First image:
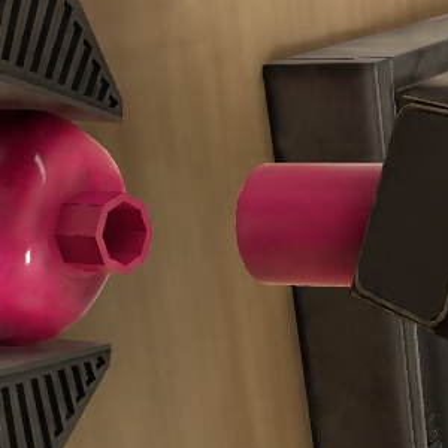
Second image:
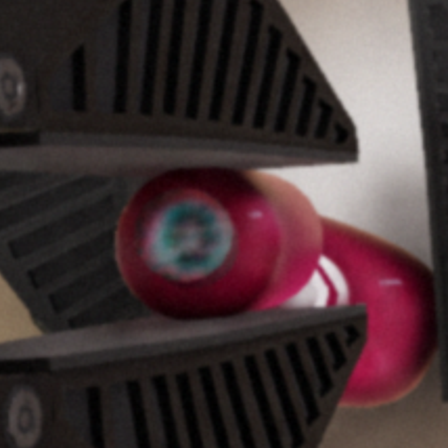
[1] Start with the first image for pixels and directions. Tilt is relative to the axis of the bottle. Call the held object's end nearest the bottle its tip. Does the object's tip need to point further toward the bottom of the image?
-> No
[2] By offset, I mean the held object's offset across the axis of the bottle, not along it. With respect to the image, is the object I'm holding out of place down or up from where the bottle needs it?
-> up
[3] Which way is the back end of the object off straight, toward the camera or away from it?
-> Away from the camera, by 5°.
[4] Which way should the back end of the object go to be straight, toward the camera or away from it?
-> Toward the camera, by 5°.
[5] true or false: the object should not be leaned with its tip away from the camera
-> false
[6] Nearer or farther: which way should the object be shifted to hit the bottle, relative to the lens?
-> Farther
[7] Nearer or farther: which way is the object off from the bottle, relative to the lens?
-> Nearer
